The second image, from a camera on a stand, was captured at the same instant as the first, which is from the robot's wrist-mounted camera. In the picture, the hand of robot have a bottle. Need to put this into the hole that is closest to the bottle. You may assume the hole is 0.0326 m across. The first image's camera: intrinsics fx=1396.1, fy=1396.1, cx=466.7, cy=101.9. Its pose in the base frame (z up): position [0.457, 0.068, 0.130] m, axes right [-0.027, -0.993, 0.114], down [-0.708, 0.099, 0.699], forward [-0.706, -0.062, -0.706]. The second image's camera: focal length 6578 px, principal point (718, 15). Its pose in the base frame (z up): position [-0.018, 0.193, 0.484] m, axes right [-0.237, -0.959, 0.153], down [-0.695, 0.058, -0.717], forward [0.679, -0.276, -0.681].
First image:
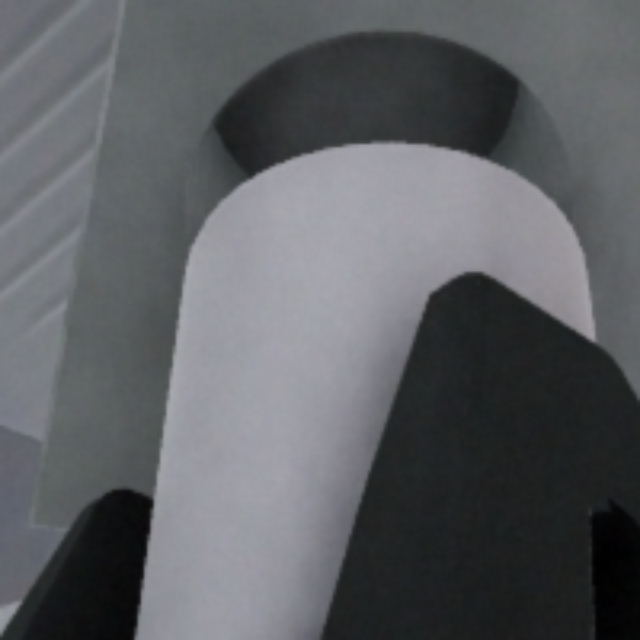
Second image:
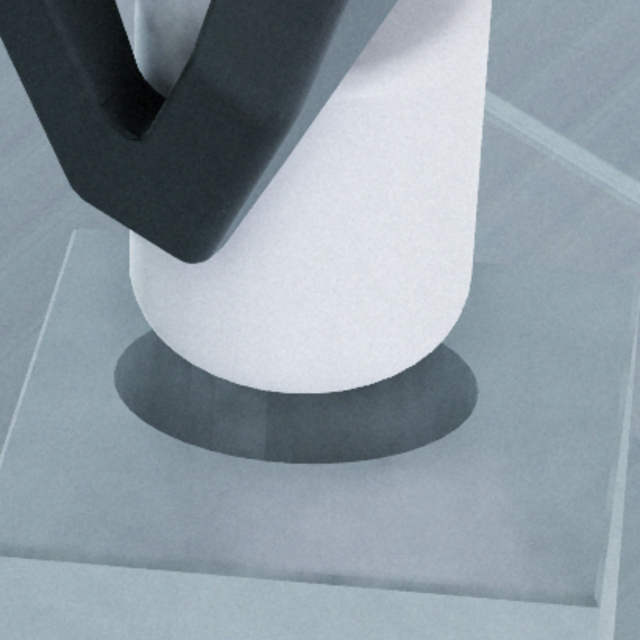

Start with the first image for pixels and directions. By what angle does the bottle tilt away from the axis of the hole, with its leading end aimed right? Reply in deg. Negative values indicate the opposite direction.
6
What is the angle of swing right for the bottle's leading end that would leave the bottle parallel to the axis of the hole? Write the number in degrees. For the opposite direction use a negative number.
-6
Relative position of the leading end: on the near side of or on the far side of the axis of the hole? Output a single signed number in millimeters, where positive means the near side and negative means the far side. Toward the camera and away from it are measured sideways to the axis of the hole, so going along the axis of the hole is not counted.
0.2
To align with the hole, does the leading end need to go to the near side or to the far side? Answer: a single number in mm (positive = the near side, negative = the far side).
-0.2
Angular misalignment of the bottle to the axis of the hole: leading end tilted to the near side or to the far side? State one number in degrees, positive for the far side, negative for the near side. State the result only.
-19
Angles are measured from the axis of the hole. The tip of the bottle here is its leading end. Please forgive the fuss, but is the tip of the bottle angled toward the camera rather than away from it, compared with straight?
Yes
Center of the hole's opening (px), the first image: (382, 213)
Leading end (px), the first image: (387, 271)
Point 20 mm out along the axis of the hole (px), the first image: (399, 344)
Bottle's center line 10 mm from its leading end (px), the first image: (387, 378)
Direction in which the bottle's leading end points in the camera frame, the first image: [-0.04, -0.68, 0.73]
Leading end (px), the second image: (299, 280)
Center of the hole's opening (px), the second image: (296, 382)
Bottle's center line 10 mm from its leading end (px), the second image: (303, 200)
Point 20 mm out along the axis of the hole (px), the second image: (308, 178)
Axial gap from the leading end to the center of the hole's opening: 10.0 mm
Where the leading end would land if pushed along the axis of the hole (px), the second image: (294, 381)
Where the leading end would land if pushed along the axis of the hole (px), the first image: (379, 211)
